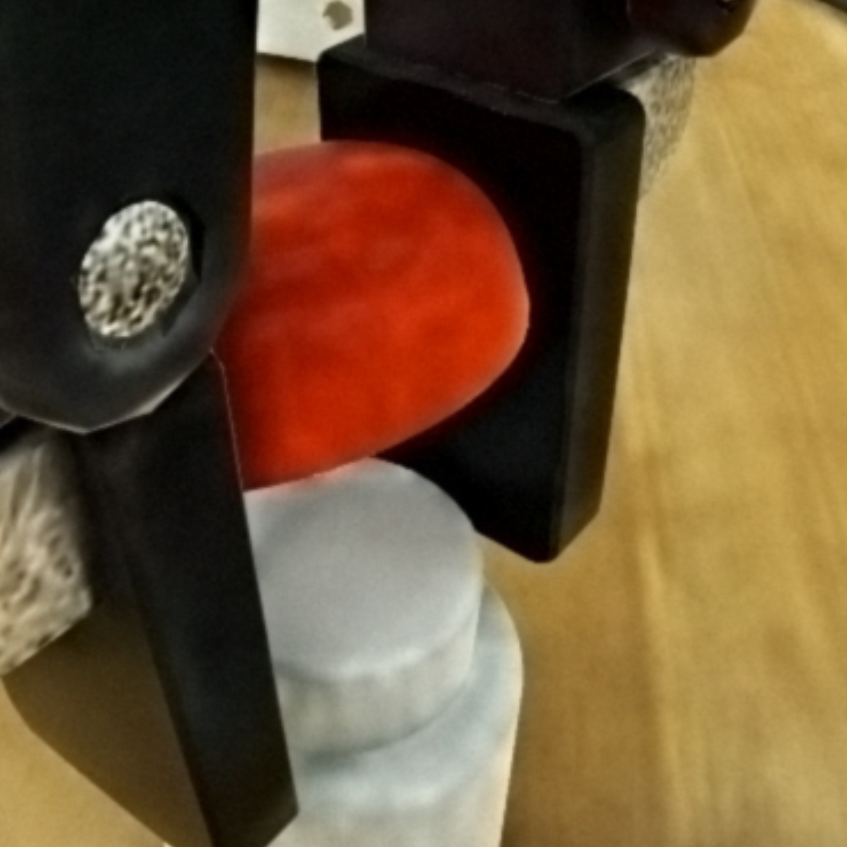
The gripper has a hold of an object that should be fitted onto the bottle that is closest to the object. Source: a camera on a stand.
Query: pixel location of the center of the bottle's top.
(333, 551)
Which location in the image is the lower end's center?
(291, 363)
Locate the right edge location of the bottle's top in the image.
(487, 551)
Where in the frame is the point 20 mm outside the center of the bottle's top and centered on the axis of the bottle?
(338, 327)
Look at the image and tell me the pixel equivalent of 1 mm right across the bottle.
13.9
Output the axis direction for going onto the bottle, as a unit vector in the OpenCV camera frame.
[-0.08, 0.64, 0.76]
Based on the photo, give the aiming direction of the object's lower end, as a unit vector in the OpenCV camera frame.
[0.20, 0.77, 0.61]
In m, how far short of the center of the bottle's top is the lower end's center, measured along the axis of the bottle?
0.0172 m
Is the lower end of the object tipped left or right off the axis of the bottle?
Right
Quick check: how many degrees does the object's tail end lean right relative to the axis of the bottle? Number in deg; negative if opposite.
-15
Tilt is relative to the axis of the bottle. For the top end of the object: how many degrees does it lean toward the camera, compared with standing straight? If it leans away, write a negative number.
-13°
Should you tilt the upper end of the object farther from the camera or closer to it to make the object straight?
closer
